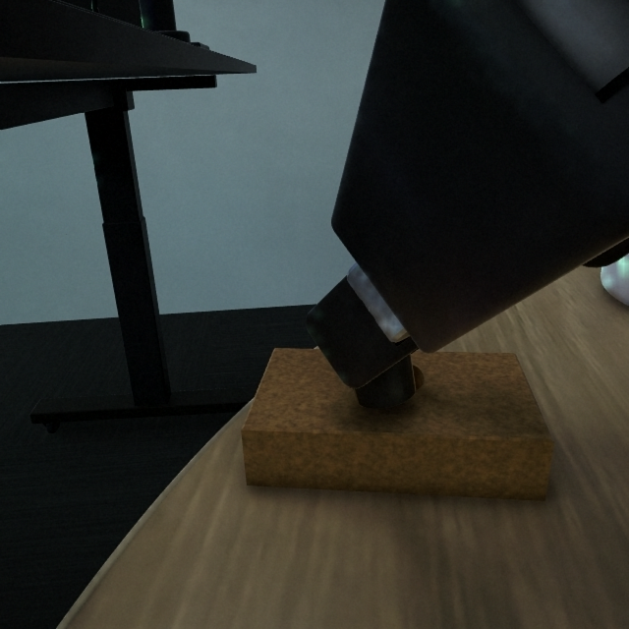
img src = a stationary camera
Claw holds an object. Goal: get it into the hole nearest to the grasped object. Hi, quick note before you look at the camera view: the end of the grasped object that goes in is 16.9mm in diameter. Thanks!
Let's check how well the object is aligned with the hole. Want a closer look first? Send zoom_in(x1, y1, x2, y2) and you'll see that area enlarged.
zoom_in(290, 310, 510, 530)
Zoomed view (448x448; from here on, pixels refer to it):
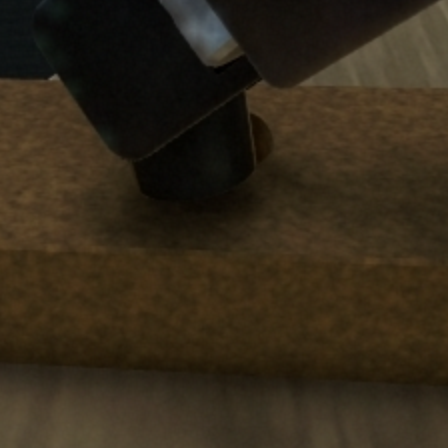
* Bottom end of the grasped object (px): x=196, y=175
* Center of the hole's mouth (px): x=191, y=136
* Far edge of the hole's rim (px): x=192, y=98
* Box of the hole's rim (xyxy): [111, 99, 273, 179]
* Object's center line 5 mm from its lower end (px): x=188, y=139
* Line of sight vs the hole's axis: 60 deg
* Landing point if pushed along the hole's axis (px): x=195, y=196
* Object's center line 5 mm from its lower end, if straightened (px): x=196, y=140
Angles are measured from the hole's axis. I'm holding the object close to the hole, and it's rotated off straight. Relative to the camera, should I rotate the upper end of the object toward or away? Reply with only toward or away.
toward
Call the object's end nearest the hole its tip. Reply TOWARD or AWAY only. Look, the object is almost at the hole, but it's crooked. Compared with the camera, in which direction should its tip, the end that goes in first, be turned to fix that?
AWAY
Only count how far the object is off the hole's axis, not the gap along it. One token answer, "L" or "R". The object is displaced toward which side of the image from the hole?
R
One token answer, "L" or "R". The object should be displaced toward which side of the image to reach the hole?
L
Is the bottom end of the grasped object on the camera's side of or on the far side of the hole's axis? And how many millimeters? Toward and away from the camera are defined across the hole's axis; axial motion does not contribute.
Camera's side, 15.4 mm
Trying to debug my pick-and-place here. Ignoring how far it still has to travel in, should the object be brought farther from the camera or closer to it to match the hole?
Farther
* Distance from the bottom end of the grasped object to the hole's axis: 15.4 mm
